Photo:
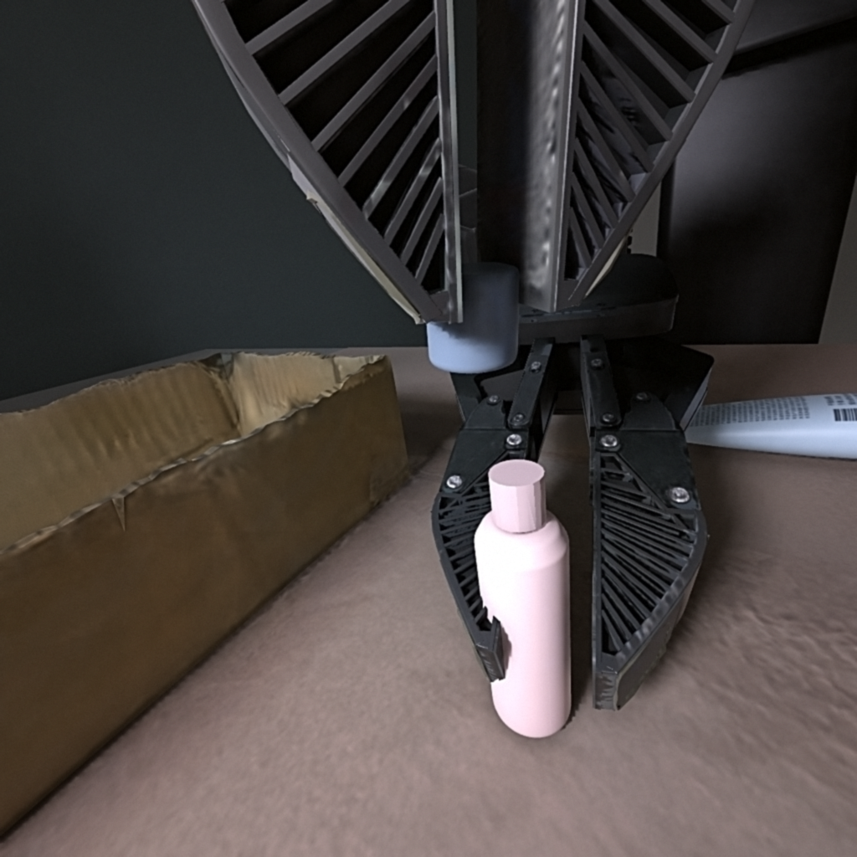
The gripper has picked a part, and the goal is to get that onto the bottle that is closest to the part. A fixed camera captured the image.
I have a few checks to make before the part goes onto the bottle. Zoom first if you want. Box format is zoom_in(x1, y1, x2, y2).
zoom_in(290, 150, 700, 560)
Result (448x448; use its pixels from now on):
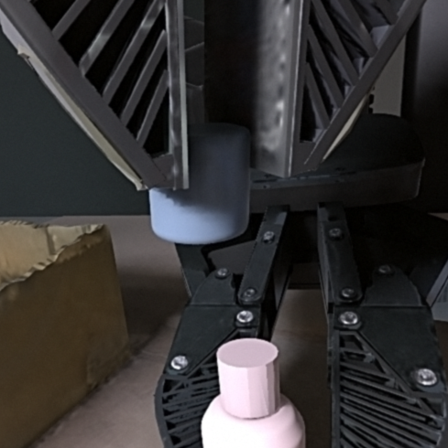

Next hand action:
Swing the part's upper end 4.4° to the left and 6.1° further from the camera, pivoting on its leading end. Shift the part 6.4 mm to the right and 6.0 mm further from the camera. Then push it straight on.

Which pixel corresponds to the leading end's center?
(199, 229)

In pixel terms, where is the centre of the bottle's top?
(246, 352)

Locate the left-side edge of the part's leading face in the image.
(152, 230)

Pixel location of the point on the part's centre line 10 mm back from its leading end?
(198, 165)

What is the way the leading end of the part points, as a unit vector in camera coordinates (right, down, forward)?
[0.07, 0.87, 0.48]

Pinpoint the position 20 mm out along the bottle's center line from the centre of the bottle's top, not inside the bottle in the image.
(240, 251)

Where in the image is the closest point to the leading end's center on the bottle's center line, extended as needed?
(238, 216)

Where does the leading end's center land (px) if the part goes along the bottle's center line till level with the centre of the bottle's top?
(213, 370)

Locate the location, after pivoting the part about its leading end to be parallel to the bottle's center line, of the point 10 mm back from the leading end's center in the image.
(193, 164)
